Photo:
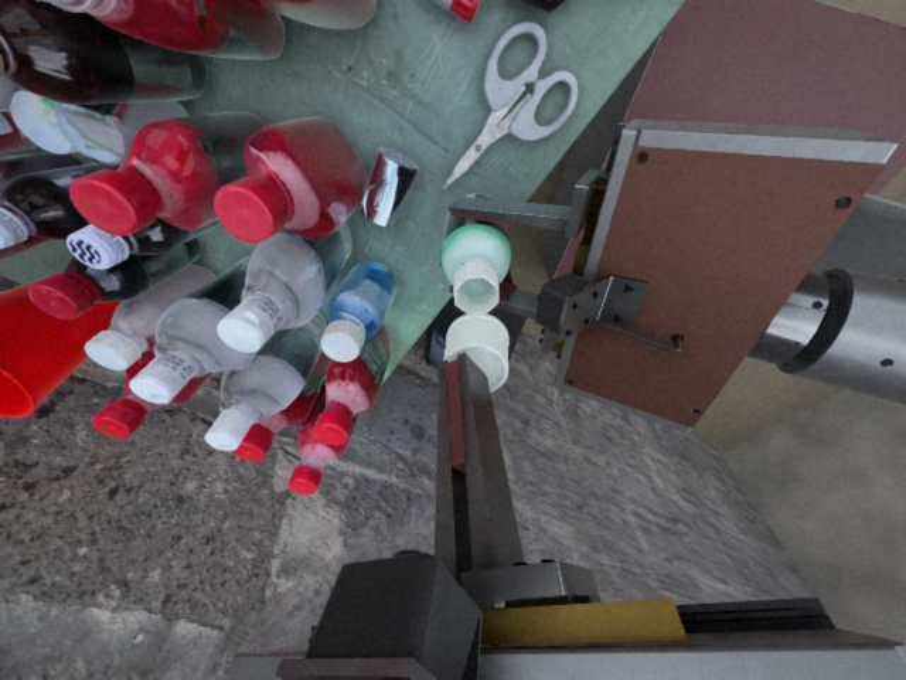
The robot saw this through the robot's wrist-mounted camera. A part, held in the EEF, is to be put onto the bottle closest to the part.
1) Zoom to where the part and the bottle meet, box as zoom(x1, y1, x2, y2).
zoom(400, 230, 550, 380)
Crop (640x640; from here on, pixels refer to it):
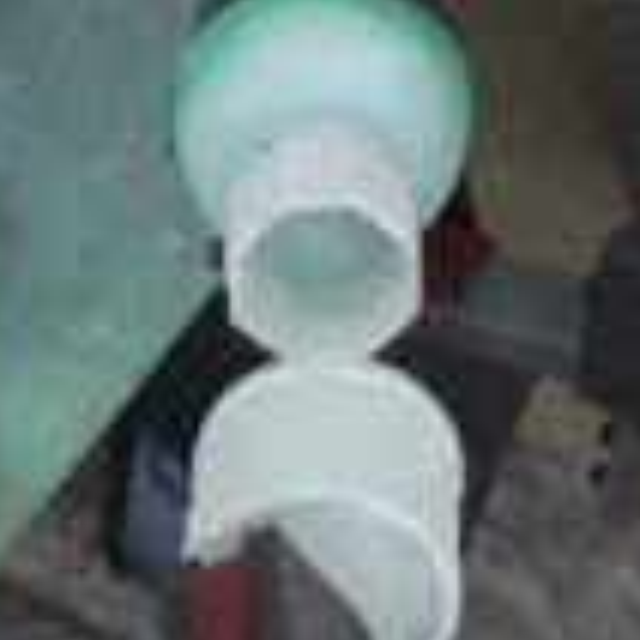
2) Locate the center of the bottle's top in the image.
(322, 283)
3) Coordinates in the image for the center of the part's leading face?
(328, 462)
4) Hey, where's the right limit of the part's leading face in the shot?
(461, 464)
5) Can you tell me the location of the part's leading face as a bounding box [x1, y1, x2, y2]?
[197, 348, 460, 565]
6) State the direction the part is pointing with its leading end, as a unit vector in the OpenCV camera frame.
[0.10, -0.57, 0.82]
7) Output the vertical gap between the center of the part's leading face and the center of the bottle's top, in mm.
22.5 mm
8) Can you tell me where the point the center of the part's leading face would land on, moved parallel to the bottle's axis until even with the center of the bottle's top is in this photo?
(326, 356)
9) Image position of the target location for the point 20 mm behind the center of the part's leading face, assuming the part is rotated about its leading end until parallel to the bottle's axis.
(330, 577)
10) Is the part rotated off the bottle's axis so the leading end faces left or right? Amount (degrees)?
right, 3°
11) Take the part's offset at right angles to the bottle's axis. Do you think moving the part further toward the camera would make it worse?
No
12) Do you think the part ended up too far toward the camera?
No
